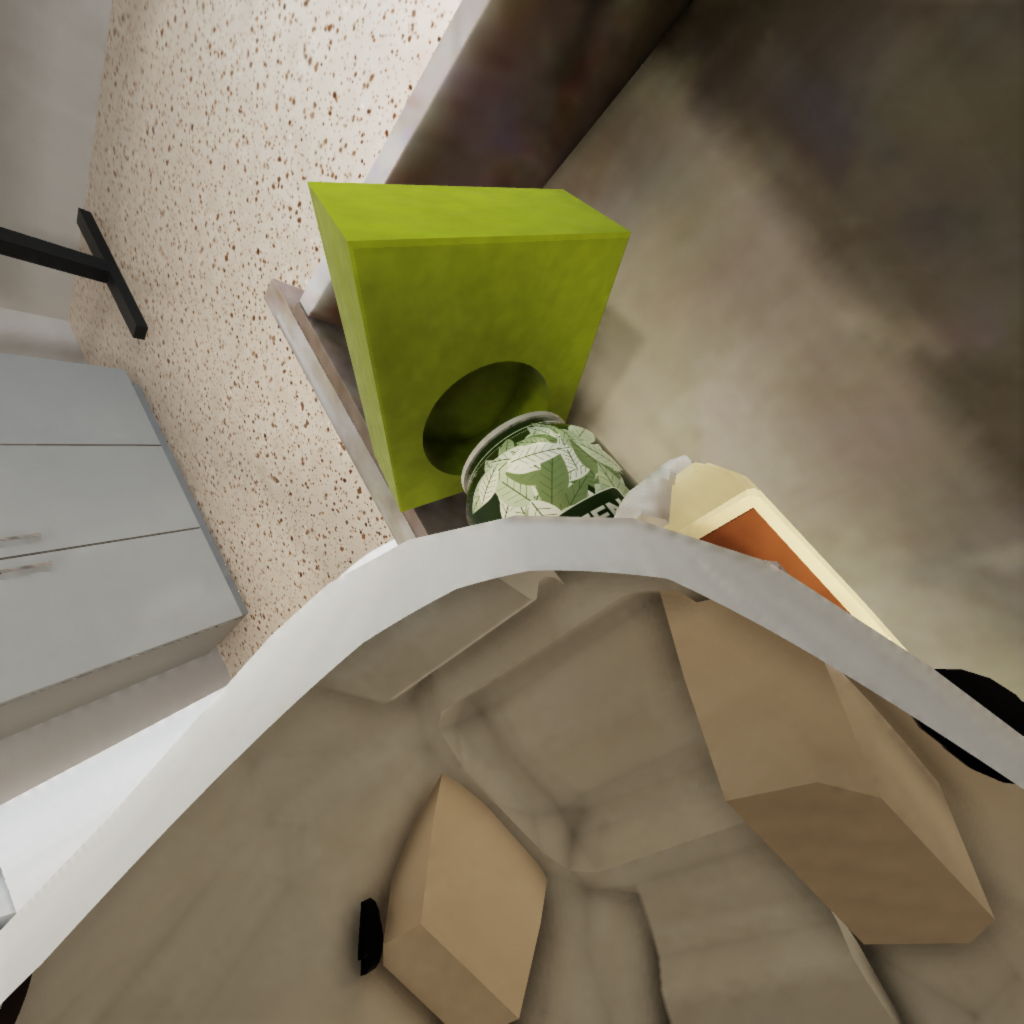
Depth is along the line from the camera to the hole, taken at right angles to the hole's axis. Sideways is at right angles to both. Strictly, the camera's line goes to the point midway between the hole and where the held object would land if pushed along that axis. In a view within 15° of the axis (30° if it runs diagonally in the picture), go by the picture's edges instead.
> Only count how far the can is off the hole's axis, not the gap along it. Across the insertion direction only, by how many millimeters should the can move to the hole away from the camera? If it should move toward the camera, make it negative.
+4 mm
